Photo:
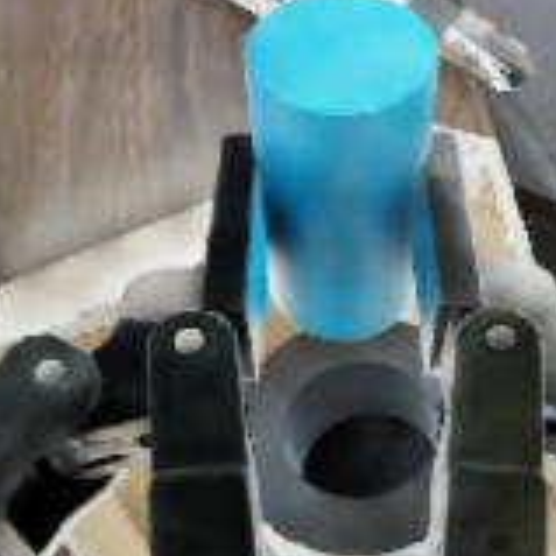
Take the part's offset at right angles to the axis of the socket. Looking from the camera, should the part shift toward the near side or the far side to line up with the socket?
Near side

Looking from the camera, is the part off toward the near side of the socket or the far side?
Far side

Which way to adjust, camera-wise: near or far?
Near.

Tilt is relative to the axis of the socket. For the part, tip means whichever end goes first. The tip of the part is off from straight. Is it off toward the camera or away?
away

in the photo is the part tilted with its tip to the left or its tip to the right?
left
